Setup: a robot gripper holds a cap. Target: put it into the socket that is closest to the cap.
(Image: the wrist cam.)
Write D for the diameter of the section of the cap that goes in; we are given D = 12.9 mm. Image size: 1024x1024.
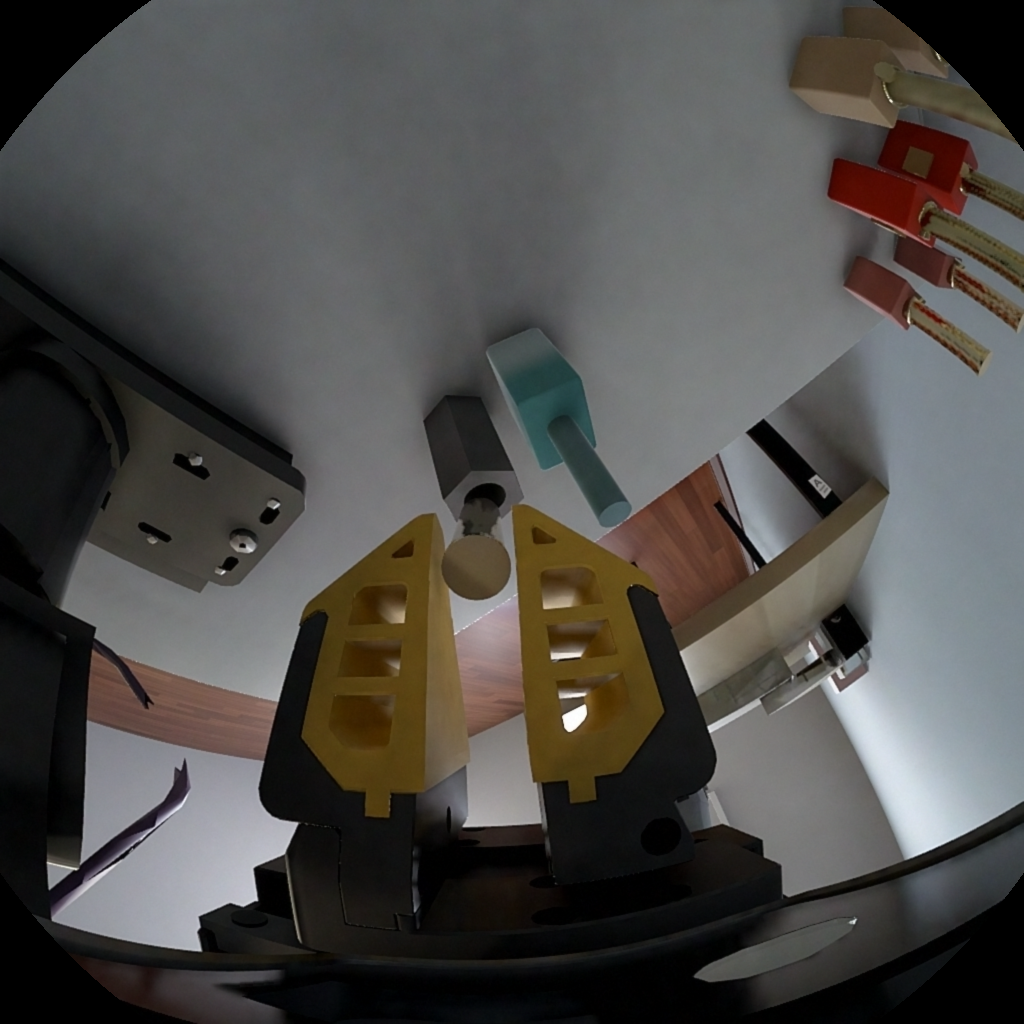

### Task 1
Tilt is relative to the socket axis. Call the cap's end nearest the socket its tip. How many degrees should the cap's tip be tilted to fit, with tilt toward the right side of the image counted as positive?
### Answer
-5.0°
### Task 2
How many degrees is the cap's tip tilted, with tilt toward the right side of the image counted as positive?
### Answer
5.0°
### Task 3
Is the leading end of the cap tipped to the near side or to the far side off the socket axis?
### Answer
far side
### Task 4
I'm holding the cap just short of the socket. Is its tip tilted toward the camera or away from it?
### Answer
Away from the camera.
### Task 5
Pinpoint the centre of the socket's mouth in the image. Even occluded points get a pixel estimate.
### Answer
x=485, y=499
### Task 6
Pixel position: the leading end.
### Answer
x=480, y=517
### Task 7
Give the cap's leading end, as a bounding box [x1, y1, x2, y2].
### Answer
[460, 497, 500, 536]
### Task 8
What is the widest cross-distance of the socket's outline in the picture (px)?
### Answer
44 px
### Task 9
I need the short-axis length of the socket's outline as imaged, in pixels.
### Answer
30 px
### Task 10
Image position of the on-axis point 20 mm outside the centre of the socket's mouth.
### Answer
x=502, y=547
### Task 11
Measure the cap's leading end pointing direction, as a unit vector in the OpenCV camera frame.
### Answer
[-0.05, -0.23, 0.97]
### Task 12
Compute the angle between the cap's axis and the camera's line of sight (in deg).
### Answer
13.9°
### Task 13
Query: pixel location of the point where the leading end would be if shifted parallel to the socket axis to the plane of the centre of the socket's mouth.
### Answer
x=475, y=503
